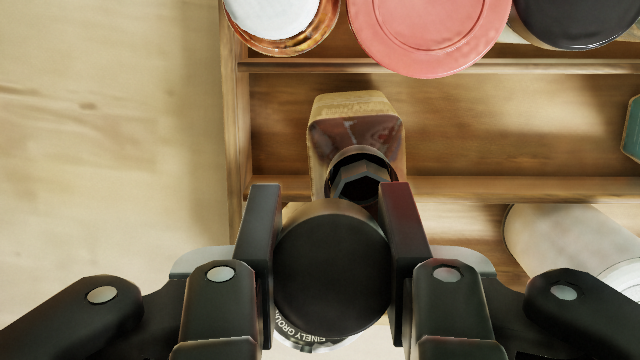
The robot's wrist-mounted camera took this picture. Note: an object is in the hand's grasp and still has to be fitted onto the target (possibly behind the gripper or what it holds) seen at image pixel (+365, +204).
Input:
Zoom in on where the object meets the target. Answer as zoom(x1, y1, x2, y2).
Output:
zoom(250, 50, 520, 320)
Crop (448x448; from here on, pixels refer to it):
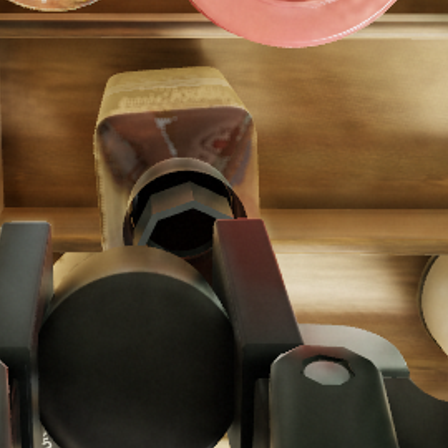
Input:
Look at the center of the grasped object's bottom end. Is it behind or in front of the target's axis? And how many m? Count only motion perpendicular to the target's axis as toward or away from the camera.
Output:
in front, 0.0031 m
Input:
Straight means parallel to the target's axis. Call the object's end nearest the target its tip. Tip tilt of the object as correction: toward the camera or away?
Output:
As correction, the tip should be tilted 6° toward the camera.
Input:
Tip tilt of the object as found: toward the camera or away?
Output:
As found, the tip is tilted 6° away from the camera.
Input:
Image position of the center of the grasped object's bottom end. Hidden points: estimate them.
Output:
(134, 334)
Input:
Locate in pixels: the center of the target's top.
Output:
(191, 255)
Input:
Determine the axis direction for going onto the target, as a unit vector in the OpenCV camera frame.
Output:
[0.02, -0.26, 0.97]
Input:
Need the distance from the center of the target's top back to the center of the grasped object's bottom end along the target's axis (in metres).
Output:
0.0452 m
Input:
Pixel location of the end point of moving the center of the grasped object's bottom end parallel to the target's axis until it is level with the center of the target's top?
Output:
(135, 244)
